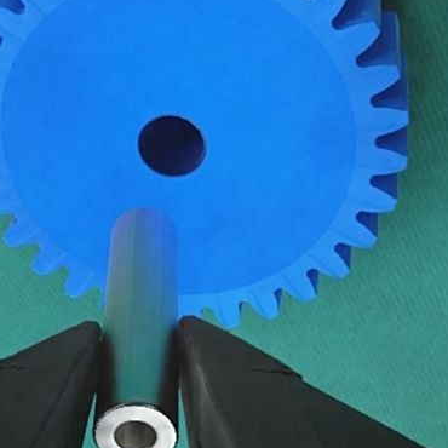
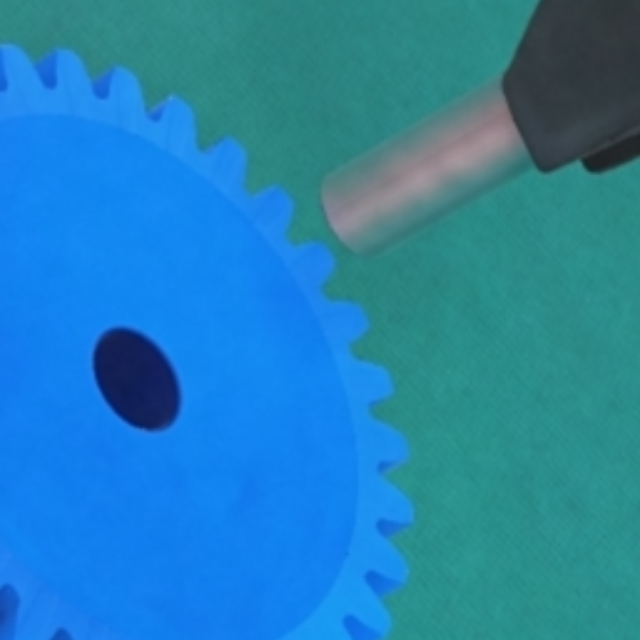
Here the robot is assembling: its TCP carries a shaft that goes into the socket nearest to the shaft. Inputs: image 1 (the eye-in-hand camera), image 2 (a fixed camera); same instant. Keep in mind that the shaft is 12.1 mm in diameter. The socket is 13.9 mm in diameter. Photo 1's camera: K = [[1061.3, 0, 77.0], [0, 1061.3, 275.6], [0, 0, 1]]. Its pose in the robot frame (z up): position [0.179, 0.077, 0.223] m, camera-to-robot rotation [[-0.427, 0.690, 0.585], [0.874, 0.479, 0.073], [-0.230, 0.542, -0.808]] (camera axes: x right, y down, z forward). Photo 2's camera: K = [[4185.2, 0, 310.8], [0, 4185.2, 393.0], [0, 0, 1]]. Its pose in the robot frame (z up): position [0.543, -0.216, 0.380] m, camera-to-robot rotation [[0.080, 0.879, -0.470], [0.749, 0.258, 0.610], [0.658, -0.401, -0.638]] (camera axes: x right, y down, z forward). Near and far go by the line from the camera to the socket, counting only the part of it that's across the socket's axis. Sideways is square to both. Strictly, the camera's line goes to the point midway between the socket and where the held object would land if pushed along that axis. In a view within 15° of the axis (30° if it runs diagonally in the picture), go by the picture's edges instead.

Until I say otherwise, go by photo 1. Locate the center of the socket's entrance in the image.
(171, 146)

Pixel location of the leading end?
(144, 234)

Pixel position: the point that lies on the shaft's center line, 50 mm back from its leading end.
(136, 420)

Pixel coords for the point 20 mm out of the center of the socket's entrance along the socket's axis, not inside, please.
(155, 191)

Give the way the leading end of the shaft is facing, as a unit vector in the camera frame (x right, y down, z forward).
[0.08, -0.56, 0.82]

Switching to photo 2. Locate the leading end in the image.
(350, 217)

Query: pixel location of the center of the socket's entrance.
(137, 379)

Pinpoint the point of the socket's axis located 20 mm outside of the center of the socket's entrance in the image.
(237, 315)

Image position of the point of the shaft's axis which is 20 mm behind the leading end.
(474, 145)

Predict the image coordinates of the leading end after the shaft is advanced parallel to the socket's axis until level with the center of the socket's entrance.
(136, 355)

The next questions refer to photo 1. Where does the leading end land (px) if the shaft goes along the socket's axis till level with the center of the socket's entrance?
(180, 134)

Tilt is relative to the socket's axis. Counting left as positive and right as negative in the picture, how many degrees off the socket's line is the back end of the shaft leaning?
-9°

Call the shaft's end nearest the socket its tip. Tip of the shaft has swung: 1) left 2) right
1

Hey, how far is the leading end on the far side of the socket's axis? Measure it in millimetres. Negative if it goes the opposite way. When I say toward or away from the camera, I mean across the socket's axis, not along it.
-3.5

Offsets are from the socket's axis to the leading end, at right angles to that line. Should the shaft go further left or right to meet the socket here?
left

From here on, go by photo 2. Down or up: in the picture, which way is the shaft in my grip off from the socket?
up

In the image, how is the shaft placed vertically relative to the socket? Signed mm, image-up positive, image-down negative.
+2.7 mm
